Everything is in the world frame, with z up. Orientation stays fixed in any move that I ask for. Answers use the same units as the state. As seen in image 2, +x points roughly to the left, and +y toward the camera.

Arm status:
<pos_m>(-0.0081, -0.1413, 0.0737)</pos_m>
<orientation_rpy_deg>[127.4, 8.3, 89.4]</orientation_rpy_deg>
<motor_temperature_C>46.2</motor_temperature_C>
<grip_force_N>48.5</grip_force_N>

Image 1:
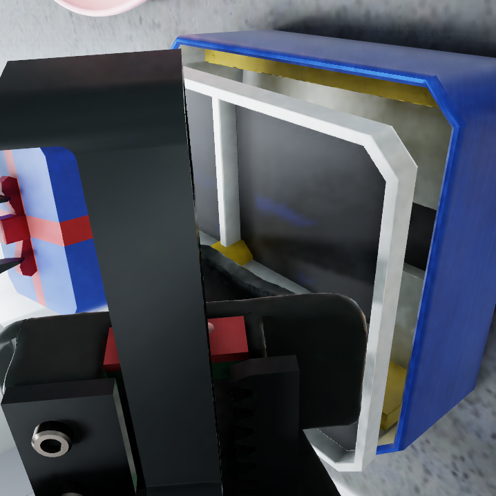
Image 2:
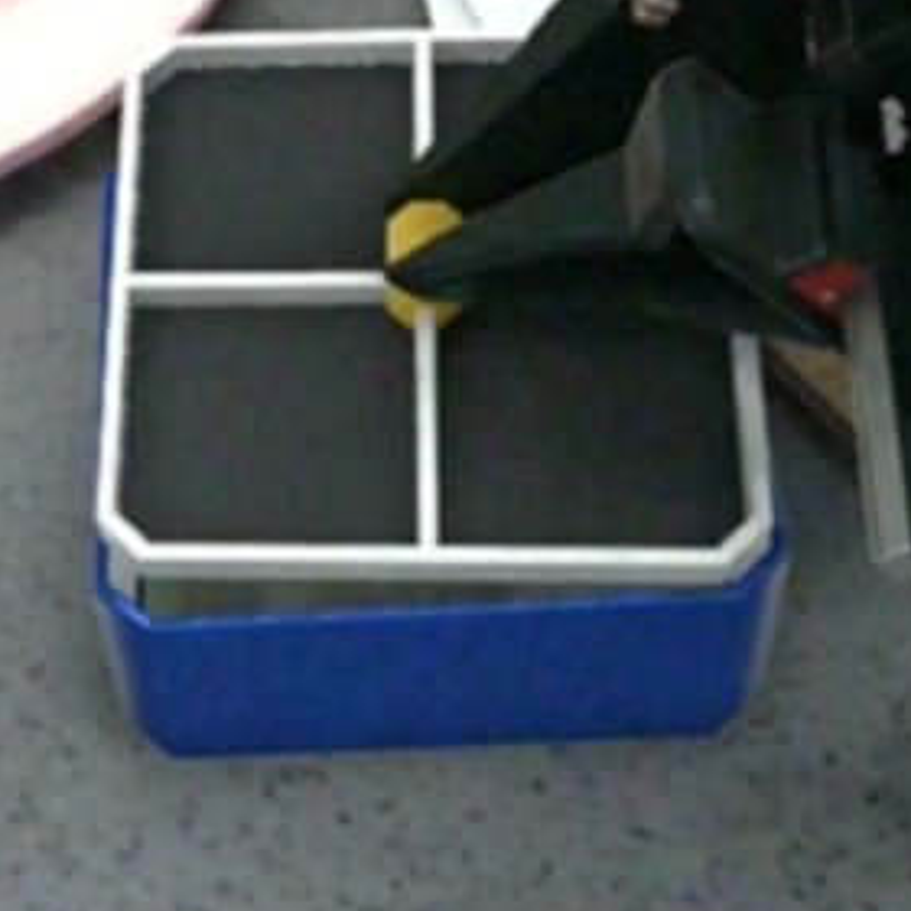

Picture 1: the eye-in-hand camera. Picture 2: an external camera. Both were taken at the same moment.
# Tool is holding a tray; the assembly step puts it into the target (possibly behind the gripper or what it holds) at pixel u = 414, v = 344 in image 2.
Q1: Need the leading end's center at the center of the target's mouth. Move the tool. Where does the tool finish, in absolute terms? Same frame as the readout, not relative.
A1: (-0.0063, -0.1420, 0.0619)
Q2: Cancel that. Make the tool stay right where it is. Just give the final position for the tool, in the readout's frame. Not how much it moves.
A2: (-0.0081, -0.1413, 0.0737)
